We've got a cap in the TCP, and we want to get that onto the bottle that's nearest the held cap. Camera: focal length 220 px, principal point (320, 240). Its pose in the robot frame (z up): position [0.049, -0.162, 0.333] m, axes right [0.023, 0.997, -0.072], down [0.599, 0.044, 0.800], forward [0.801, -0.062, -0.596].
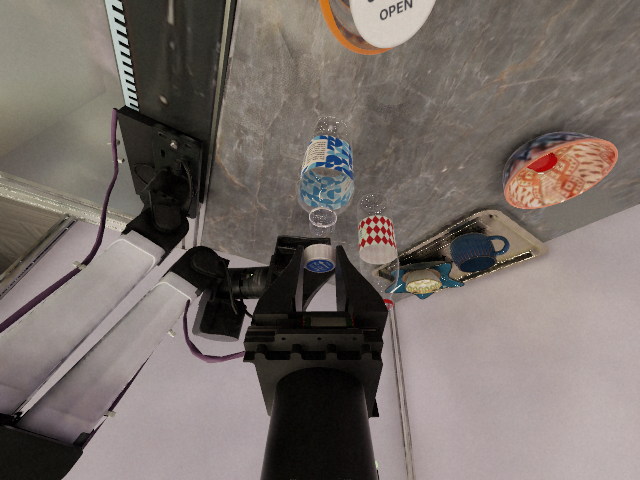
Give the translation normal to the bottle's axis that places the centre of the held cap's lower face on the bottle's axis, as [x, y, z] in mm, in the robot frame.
[0.1, -0.1, 0.0]
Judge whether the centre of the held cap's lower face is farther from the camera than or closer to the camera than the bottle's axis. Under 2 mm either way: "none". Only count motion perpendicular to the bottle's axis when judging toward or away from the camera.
none
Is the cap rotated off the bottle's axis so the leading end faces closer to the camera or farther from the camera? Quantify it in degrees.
3° closer
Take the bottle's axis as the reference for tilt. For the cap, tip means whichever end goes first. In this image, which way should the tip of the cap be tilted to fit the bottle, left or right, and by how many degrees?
Right, 4 degrees
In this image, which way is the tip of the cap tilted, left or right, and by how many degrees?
Left, 4 degrees
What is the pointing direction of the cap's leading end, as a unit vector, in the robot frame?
[-0.06, -0.07, -1.00]
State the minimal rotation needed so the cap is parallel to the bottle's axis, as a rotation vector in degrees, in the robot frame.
[4, -3, 0]
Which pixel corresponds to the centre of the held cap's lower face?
(319, 252)
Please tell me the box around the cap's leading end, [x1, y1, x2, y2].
[304, 243, 335, 259]
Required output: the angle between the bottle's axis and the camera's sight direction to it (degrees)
51
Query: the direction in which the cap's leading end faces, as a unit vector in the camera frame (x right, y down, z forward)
[0.00, -0.83, 0.55]
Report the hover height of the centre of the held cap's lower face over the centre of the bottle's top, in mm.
28.3
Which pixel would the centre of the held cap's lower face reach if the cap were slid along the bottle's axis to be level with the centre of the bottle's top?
(321, 229)
